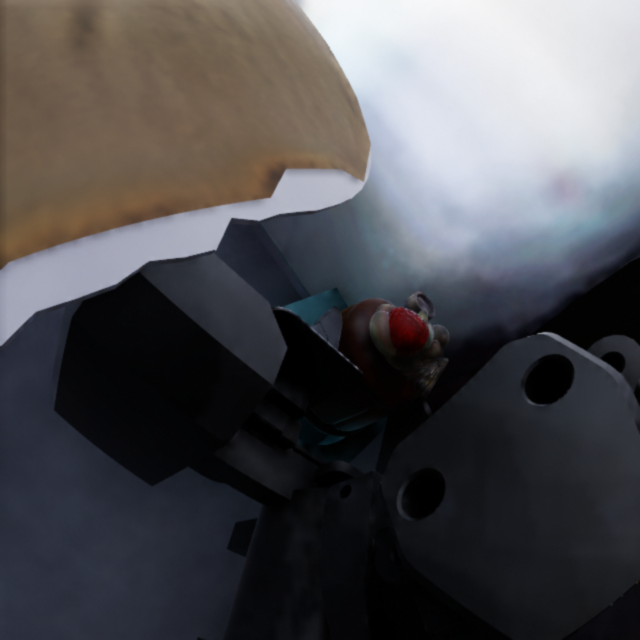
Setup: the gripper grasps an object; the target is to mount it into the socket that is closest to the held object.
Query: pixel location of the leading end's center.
(332, 379)
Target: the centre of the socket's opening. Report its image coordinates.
(318, 384)
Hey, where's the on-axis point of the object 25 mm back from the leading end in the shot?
(366, 363)
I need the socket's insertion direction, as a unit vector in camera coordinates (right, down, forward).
[-0.58, 0.42, 0.70]
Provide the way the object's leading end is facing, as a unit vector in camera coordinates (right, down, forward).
[-0.63, 0.43, 0.65]
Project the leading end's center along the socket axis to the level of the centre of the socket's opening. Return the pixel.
(327, 381)
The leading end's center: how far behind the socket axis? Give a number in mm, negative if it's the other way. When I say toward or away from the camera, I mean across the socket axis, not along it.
+7.0
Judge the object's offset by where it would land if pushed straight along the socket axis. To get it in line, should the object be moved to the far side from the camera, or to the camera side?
To the camera side, 7.0 mm.
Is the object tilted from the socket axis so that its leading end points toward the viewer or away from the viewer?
Toward
